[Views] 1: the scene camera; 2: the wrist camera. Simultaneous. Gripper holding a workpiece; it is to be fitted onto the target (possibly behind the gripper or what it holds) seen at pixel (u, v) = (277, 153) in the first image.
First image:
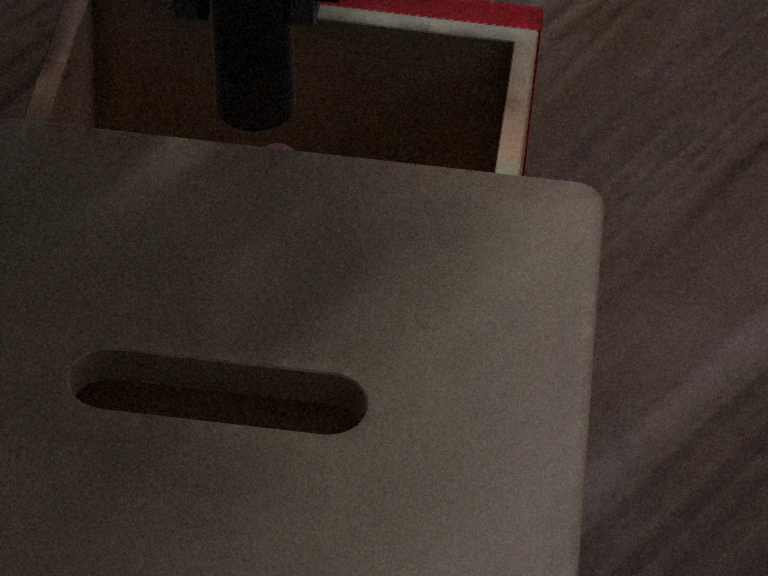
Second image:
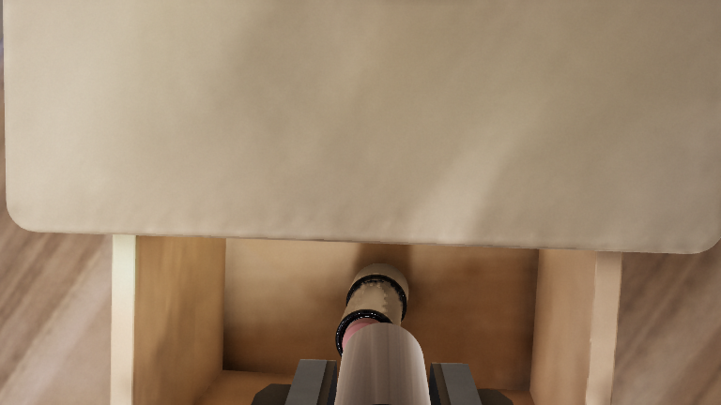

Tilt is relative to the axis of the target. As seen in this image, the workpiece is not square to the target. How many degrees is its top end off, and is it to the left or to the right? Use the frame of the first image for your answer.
3 degrees, to the left

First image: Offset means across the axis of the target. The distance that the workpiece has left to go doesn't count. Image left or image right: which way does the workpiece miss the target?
Image left
